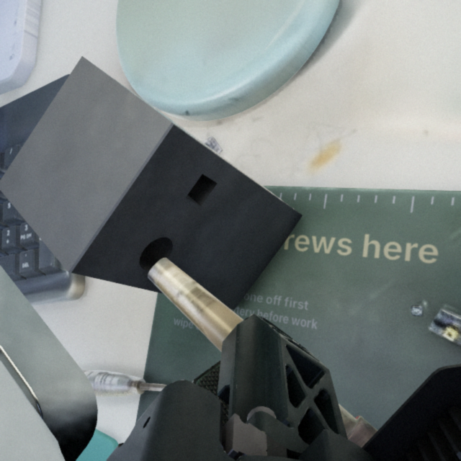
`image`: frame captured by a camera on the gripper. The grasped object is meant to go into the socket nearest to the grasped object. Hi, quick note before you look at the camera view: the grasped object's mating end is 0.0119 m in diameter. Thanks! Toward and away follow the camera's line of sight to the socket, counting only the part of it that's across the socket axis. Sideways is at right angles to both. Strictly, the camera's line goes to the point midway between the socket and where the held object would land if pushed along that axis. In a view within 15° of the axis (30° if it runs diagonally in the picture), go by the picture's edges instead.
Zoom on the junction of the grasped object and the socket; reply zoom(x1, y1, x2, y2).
zoom(80, 180, 250, 350)
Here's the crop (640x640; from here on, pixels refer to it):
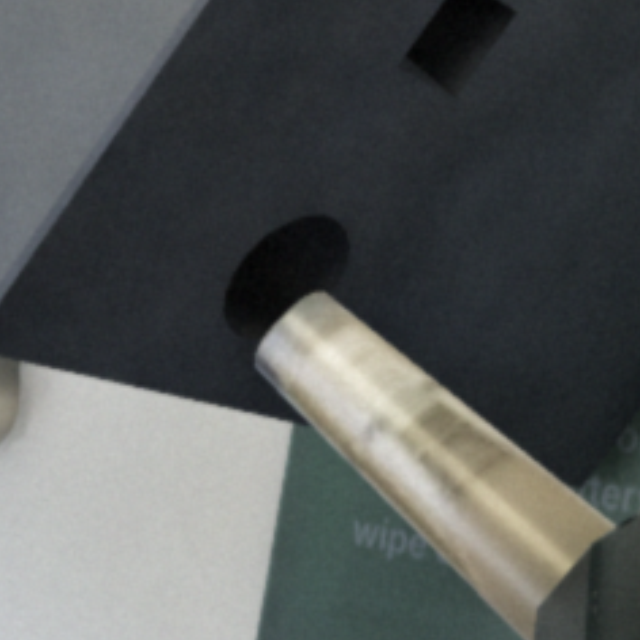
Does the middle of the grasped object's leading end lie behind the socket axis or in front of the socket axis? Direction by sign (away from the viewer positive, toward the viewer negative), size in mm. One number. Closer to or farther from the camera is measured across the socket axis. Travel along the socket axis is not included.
-4.9
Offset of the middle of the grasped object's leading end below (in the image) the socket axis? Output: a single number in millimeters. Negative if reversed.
+3.2
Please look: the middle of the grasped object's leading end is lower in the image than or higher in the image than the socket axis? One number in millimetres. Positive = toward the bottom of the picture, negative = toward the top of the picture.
+3.2
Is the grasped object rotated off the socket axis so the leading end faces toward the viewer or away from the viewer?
toward
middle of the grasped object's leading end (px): (288, 328)
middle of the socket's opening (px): (287, 278)
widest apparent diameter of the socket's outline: 153 px
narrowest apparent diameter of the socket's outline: 89 px
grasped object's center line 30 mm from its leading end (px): (539, 554)
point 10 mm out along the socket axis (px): (351, 341)
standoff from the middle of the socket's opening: 7.5 mm
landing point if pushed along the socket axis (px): (240, 280)
